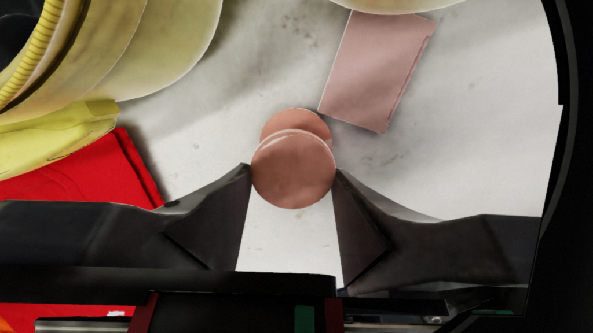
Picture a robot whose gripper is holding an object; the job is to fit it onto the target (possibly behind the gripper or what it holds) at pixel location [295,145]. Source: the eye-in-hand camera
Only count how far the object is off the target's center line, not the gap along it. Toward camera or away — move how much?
10 mm toward the camera.
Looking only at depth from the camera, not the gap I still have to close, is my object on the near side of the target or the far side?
It's on the far side.
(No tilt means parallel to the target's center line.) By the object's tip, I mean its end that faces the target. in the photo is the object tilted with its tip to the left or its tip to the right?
left
